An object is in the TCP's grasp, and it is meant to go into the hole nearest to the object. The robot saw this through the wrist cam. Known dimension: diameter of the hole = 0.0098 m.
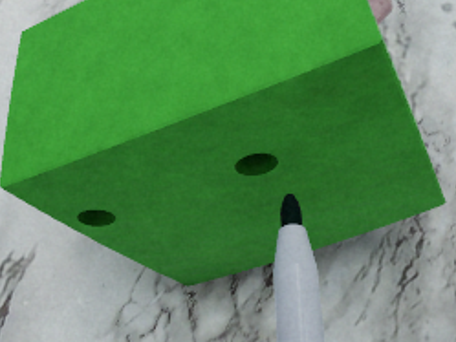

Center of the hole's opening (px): [256, 164]
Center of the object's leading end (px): [289, 193]
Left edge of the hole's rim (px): [234, 168]
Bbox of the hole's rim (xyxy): [234, 153, 277, 175]
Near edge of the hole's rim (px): [253, 153]
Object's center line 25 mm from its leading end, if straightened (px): [313, 304]
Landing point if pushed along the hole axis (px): [281, 157]

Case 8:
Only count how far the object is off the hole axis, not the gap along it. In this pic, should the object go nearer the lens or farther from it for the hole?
Farther

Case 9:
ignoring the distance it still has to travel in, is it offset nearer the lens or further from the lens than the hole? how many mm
nearer the lens, 1 mm

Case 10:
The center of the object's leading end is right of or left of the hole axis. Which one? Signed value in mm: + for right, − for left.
6

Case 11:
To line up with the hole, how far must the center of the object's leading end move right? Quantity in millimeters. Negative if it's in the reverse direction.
-6

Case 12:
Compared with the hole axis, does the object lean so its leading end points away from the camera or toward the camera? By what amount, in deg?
Away, 4.2 degrees

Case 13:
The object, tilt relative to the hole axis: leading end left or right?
Right

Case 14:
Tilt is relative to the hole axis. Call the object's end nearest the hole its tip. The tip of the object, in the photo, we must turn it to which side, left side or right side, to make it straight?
left
